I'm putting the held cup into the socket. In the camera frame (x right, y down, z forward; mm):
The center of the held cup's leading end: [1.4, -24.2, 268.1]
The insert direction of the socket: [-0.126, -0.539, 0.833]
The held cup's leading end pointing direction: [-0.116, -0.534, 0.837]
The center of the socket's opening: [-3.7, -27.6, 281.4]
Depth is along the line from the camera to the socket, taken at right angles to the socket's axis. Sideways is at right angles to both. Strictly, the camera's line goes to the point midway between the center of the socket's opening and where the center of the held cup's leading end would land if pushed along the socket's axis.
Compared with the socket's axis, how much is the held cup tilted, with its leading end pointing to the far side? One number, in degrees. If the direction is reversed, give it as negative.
0

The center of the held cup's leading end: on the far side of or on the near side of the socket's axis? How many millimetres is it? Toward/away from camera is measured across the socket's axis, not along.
3.5 mm to the near side

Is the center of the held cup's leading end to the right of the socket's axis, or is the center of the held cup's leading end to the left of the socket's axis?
right

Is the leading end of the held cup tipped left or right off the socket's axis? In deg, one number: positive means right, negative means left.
0
